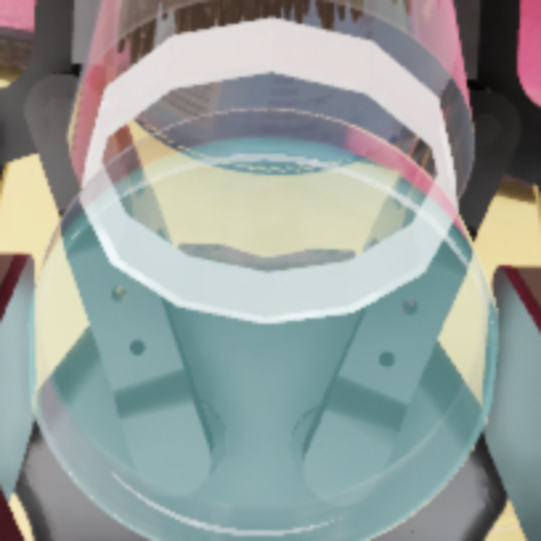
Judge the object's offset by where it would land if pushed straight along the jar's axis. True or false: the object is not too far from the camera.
False

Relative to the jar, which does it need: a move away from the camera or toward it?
toward

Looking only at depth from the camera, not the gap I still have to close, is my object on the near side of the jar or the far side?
It's on the far side.

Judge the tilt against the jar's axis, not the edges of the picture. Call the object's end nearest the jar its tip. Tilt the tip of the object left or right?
Right

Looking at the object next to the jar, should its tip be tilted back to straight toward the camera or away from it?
Its tip should be tilted back toward the camera.
